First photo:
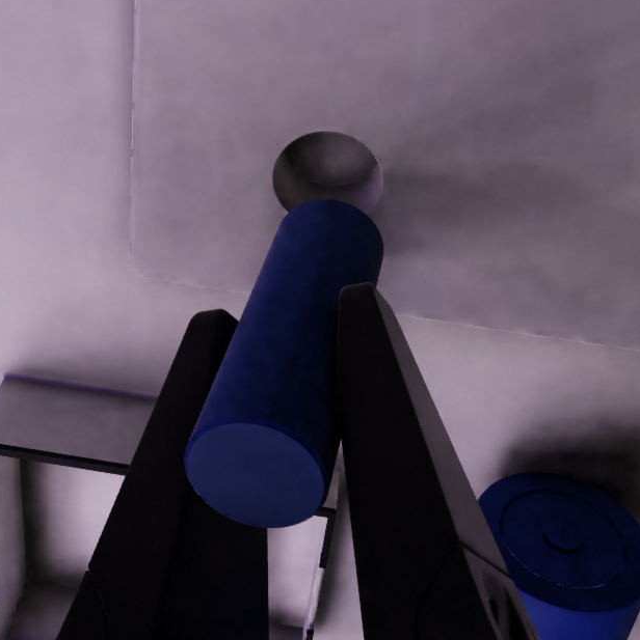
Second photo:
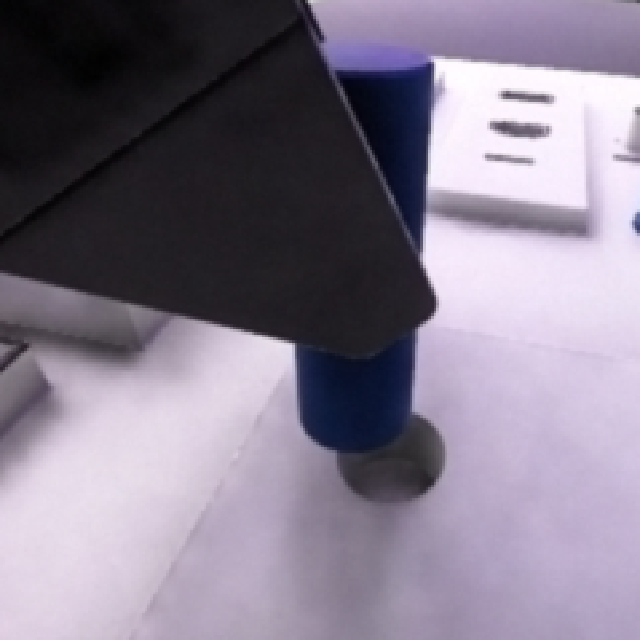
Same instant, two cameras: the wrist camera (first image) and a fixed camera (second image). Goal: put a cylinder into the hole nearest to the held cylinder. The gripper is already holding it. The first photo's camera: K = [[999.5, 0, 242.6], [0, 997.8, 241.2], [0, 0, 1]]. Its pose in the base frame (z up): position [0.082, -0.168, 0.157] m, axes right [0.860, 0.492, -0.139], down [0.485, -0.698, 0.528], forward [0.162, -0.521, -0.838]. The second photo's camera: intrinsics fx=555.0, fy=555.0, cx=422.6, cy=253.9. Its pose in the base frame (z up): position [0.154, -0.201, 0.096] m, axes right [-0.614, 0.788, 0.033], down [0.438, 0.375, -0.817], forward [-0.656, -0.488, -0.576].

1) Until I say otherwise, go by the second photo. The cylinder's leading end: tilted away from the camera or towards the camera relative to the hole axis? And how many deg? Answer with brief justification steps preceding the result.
If it were straight, the cylinder would be seen about 39° from end-on
It's seen about 45° from end-on
Its back end leans 45 - 39 = 6° away from the camera, so its leading end points towards the camera
Answer: towards, 6 deg
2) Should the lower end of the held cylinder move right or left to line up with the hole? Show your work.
Leading end at (356, 410), hole at (391, 452)
Gap along the axis ≈ 10.6 mm
Pushed straight in, it lands at (358, 455)
Its miss has a component of 33.1 px left
Scale that way ≈ 6.44 px/mm
Offset = 33.1 / 6.44 = 5.1 mm
Answer: right
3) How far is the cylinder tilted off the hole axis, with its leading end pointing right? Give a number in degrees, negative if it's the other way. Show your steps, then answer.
Leading end at (356, 410)
30 mm back along its center line: (356, 224)
If it were straight, that would be at (346, 236)
The difference has a component of 9.4 px right
At about 8.72 px/mm, that's 9.4 / 8.72 = 1.1 mm
Its back end leans asin(1.1 / 30) = 2° that way, so its leading end points left
Answer: -2
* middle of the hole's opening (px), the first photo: (327, 181)
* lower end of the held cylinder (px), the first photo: (329, 245)
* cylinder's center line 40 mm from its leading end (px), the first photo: (272, 421)
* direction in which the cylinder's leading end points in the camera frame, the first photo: [0.24, -0.51, 0.83]
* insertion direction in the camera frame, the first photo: [0.14, -0.53, 0.84]
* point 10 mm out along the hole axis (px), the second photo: (391, 410)
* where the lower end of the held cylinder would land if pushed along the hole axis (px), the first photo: (334, 209)
